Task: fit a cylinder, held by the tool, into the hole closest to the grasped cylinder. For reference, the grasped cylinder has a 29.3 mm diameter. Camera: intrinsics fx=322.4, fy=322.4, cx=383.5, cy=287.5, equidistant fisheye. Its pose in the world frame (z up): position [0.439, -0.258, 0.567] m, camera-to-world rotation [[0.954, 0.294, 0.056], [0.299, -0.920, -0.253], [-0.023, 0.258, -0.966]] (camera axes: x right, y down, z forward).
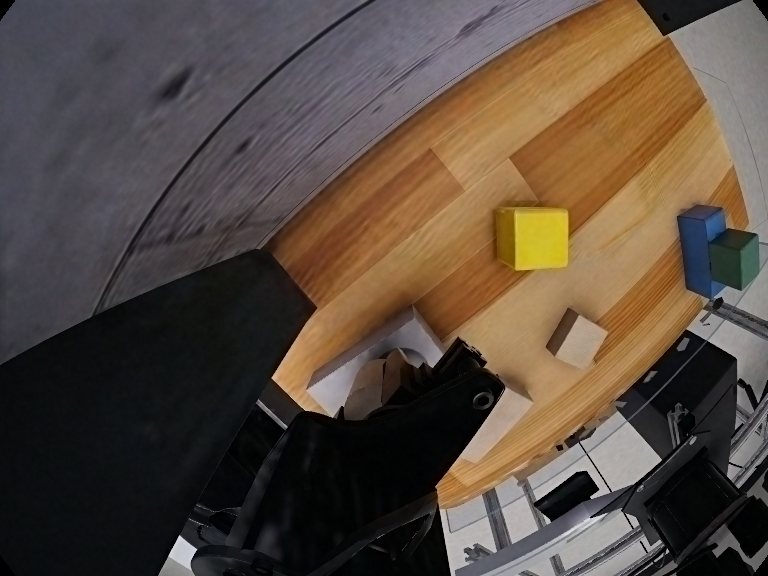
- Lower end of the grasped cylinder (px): (383, 385)
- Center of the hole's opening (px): (401, 372)
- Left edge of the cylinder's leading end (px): (354, 384)
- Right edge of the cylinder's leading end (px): (411, 385)
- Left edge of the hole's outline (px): (373, 372)
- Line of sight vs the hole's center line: 30°
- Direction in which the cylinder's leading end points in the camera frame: [0.07, -0.14, 0.99]
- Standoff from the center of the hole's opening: 10.4 mm
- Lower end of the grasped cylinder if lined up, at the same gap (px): (402, 382)
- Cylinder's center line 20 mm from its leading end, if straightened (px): (381, 408)
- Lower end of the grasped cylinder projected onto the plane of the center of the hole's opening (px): (383, 375)
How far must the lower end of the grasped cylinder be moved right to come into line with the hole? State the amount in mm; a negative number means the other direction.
9.7
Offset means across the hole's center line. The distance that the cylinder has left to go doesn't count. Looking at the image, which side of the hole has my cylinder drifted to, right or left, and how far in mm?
Left, 9.7 mm
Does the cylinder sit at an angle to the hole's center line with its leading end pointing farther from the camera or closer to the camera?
Farther
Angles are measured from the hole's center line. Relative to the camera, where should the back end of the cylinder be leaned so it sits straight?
Away from the camera
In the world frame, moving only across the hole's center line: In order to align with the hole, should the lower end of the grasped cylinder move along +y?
Yes
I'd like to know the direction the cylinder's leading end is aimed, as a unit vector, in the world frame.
[0.08, -0.10, -0.99]
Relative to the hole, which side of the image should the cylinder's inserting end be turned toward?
Left
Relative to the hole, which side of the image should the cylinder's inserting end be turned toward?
Left
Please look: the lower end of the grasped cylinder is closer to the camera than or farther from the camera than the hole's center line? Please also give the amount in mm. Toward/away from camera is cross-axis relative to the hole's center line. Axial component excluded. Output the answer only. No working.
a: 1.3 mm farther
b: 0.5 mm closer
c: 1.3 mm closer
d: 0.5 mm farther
a
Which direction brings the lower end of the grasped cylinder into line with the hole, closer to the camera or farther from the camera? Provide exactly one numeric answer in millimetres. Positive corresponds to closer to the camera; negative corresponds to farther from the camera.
1.3
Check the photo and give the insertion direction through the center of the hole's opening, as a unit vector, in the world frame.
[0.00, 0.00, -1.00]
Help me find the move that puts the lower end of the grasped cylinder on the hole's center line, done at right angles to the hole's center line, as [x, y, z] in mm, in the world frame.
[8.8, 4.3, 0.0]
